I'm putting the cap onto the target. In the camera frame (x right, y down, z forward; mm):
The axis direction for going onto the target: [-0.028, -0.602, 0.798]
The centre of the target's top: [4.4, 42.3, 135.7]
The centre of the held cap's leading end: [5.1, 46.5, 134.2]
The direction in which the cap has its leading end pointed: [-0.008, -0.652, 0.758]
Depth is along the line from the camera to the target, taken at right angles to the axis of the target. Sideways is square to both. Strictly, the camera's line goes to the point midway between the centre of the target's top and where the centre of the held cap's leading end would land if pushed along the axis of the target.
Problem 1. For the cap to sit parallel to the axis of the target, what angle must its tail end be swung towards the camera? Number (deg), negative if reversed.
4
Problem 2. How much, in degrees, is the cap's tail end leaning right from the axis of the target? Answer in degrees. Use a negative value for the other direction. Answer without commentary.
-1
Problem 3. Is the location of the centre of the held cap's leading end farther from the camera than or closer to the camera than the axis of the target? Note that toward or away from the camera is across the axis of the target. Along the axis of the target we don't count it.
Farther
